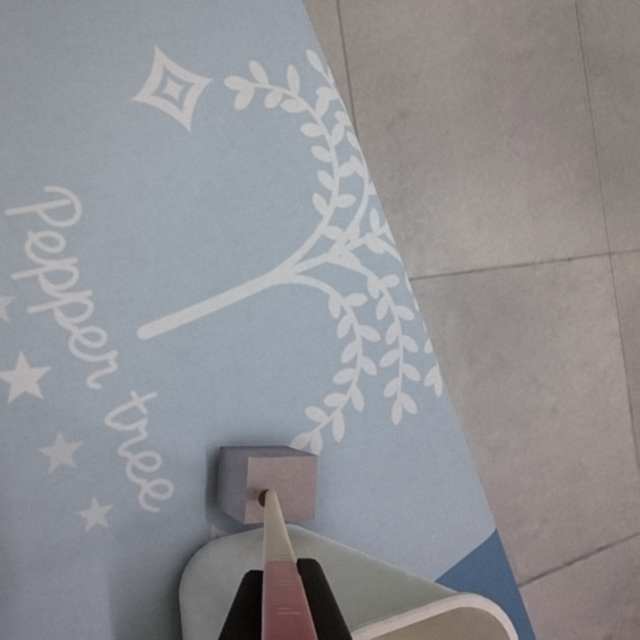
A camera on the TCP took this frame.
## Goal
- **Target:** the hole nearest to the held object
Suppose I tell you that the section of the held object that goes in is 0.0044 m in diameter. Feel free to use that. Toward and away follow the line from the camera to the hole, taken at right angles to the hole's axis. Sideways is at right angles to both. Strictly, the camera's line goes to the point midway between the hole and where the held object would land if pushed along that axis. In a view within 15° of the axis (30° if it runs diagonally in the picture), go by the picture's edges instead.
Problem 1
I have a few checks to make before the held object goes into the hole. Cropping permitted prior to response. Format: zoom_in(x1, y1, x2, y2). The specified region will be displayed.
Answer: zoom_in(230, 450, 330, 550)
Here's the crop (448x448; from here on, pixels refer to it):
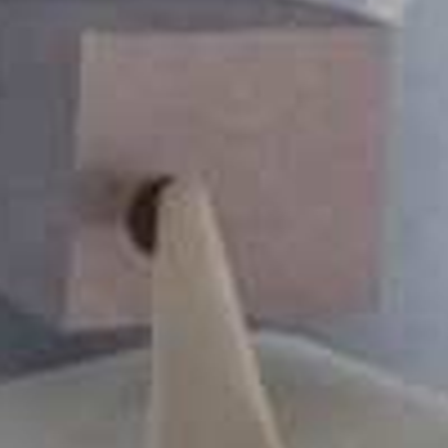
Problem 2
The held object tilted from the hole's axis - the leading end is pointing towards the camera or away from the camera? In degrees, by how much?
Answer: 24 deg away
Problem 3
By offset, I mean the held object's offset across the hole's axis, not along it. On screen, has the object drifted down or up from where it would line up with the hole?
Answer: Up
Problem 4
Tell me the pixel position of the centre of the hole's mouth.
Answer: [164, 216]
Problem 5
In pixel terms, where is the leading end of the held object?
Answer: [182, 202]
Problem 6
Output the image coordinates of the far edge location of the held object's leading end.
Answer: [204, 214]
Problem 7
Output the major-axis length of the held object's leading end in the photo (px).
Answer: 51
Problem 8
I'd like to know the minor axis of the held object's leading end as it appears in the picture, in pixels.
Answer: 49
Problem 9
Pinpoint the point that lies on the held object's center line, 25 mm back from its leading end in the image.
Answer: [185, 230]
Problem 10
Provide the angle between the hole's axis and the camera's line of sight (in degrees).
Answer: 26
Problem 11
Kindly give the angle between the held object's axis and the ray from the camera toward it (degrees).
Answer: 5
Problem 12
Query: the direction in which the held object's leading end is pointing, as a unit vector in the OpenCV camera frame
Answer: [-0.08, 0.17, 0.98]
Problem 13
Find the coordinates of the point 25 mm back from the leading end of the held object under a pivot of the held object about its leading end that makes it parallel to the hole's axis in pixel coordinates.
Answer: [311, 264]
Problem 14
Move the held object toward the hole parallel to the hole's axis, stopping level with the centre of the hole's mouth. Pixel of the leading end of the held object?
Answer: [165, 194]
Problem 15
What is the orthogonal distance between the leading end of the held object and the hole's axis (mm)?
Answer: 1.9
